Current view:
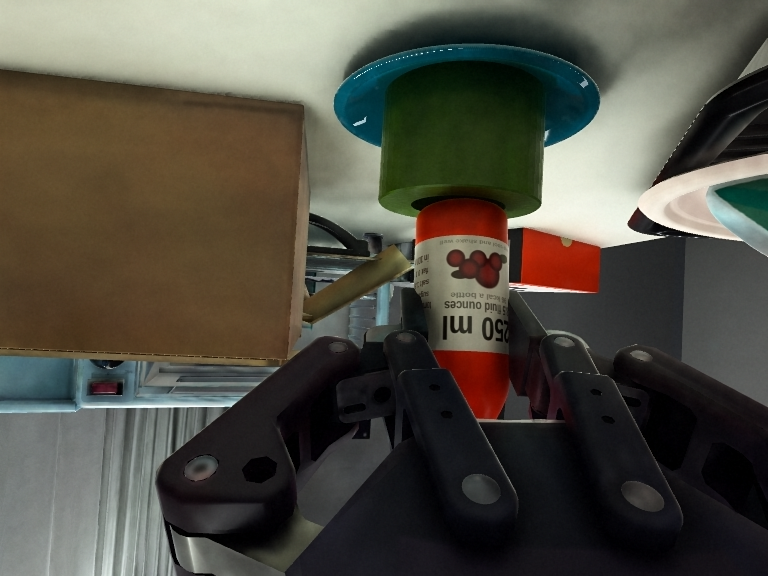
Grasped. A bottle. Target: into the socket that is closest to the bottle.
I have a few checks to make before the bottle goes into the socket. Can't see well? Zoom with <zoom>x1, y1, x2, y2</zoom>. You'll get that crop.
<zoom>310, 120, 650, 460</zoom>
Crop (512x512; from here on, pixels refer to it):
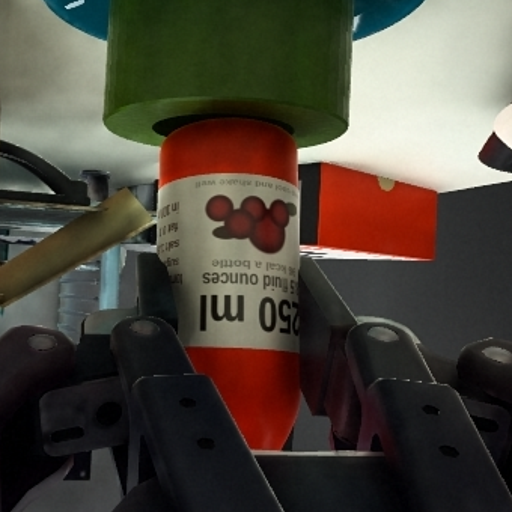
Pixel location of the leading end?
[227, 139]
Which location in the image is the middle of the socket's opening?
[222, 130]
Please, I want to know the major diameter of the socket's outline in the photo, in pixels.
142
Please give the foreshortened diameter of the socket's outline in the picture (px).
31
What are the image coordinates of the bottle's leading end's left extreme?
[164, 140]
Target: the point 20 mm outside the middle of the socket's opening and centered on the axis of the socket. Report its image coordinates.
[218, 208]
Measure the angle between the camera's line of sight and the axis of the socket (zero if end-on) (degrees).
78
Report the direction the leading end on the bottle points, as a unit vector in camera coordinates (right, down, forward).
[0.04, -0.98, 0.20]
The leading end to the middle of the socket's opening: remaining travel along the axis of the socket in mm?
2.9 mm
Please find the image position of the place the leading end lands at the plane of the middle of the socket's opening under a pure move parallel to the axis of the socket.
[228, 127]
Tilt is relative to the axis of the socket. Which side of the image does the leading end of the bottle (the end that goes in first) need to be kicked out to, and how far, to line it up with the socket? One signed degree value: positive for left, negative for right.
-2°
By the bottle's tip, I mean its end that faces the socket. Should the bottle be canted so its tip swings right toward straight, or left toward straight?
Right
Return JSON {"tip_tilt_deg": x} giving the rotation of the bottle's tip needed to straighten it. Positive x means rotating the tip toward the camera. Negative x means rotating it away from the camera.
{"tip_tilt_deg": 10}
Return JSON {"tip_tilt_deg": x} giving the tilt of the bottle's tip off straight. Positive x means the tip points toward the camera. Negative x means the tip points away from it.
{"tip_tilt_deg": -10}
